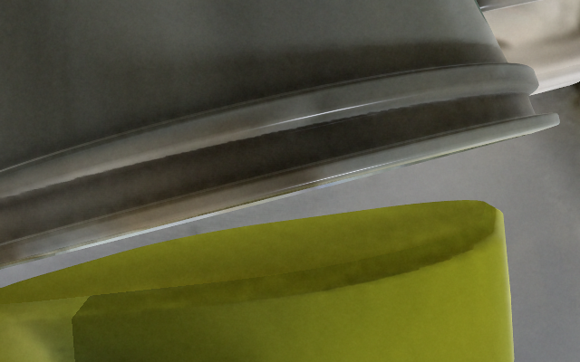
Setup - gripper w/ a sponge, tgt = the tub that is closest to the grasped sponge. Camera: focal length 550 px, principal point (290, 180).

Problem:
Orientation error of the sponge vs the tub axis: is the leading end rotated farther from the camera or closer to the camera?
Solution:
closer
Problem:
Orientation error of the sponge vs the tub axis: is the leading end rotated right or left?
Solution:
right
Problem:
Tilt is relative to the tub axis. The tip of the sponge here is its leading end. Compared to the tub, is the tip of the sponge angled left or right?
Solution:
Right.
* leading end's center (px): (251, 240)
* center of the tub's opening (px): (246, 203)
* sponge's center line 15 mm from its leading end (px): (265, 321)
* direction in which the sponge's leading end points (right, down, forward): [-0.17, -0.99, 0.00]
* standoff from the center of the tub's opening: 7.2 mm
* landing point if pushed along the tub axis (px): (241, 203)
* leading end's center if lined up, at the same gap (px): (254, 234)
